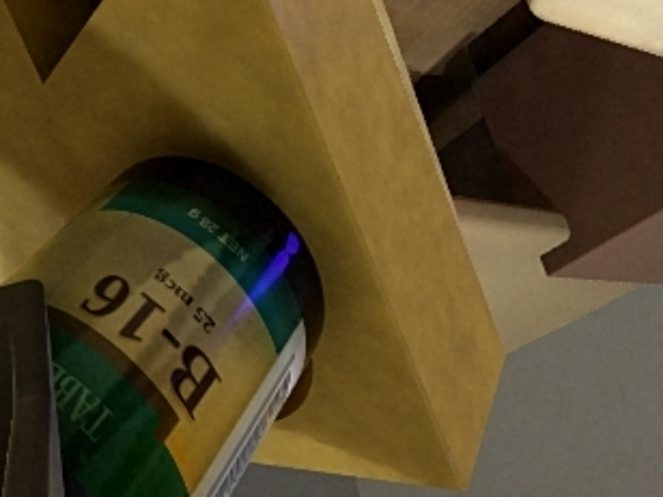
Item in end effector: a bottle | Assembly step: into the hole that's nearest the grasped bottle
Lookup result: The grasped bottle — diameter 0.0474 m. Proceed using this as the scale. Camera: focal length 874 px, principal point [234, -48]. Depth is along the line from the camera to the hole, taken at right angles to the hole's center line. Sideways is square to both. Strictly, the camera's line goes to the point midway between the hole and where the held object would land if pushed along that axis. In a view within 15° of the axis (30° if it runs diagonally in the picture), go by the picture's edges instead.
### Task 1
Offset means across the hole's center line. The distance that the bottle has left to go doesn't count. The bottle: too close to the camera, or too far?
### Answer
Too close
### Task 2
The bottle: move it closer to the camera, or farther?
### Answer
Farther
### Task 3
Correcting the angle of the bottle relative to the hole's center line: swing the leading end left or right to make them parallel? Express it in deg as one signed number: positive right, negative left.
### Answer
-2.0
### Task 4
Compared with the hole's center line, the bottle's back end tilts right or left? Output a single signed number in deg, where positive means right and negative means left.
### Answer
-2.0
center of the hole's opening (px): [201, 326]
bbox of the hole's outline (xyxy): [101, 223, 312, 422]
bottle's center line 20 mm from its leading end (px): [155, 332]
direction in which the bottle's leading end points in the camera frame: [0.48, -0.33, 0.81]
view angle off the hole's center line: 54.0°
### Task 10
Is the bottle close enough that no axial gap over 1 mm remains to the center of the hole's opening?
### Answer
yes
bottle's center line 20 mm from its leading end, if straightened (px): [158, 335]
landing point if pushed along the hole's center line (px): [217, 256]
